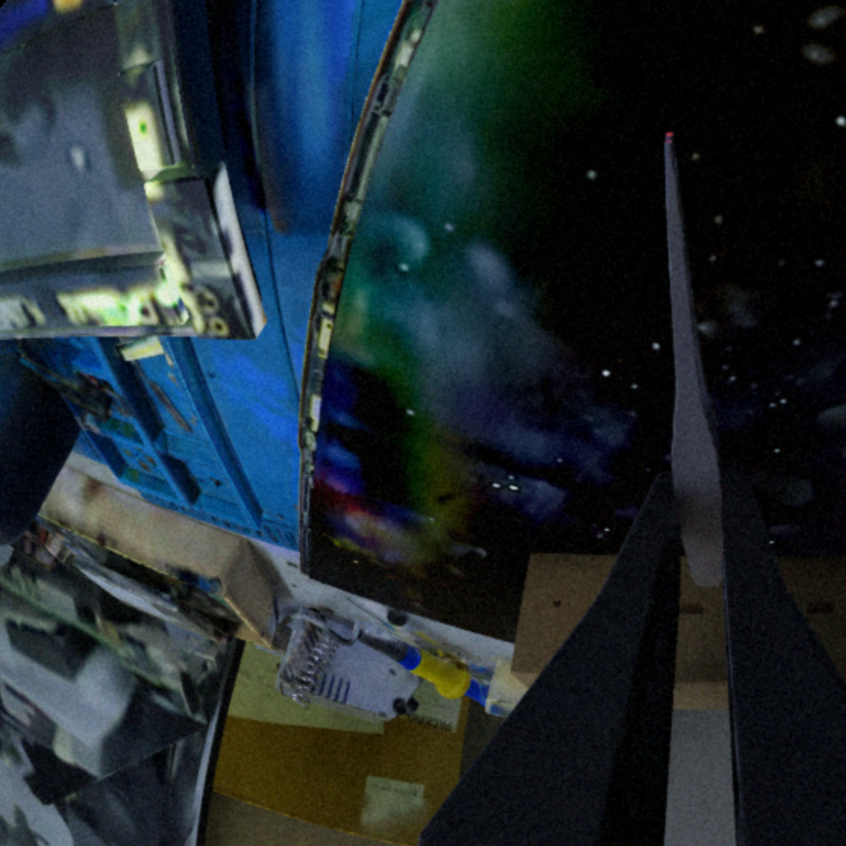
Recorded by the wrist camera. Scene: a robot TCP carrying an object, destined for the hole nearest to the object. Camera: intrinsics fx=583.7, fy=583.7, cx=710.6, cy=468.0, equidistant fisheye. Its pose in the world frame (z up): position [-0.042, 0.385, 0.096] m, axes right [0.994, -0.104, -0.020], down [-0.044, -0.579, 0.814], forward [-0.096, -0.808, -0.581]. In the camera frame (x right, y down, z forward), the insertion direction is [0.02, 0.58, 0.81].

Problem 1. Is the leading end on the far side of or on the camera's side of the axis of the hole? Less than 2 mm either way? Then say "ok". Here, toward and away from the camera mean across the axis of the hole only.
camera's side
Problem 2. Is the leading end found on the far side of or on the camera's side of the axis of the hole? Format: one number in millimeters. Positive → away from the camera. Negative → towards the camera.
-3.0
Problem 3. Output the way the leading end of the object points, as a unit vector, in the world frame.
[-0.08, -0.99, -0.10]
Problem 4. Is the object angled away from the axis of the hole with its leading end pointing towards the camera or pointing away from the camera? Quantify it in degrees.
away, 6°
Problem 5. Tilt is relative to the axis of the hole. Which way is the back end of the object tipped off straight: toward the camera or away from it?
The back end is tipped toward the camera.
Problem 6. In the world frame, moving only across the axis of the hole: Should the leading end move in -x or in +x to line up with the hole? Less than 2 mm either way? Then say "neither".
-x
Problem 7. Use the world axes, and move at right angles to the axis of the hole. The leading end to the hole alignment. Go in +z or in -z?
-z
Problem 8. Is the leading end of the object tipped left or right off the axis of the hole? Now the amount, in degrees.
right, 1°
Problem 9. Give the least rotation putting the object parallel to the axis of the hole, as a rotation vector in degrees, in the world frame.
[-6, 1, -1]
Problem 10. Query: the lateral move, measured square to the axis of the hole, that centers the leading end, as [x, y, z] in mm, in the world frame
[-6.8, 0.6, -2.2]
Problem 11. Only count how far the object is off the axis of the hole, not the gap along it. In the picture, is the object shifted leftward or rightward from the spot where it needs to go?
It's shifted rightward.
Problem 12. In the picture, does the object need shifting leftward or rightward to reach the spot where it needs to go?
It needs shifting leftward.
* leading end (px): [708, 582]
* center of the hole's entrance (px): [687, 608]
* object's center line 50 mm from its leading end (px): [699, 497]
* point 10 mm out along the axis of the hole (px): [685, 595]
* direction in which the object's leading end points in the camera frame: [0.03, 0.49, 0.87]
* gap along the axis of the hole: 24.6 mm
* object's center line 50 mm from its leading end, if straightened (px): [702, 474]
